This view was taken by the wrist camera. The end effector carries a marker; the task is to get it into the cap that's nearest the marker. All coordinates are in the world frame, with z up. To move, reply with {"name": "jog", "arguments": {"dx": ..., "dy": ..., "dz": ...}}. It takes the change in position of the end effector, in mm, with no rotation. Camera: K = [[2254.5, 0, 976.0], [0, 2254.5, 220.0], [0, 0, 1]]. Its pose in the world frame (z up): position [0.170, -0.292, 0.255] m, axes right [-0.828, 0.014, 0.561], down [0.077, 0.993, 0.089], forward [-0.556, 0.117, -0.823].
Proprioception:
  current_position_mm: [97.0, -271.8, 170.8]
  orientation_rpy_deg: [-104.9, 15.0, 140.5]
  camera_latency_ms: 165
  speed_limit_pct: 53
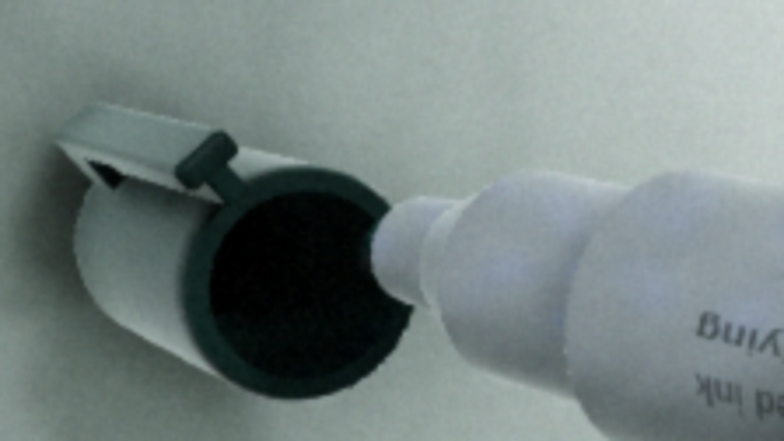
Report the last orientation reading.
[-104.9, 15.0, 140.5]
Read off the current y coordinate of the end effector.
-271.8 mm
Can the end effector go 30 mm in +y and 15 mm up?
{"name": "jog", "arguments": {"dx": 0.0, "dy": 30.0, "dz": 15.0}}
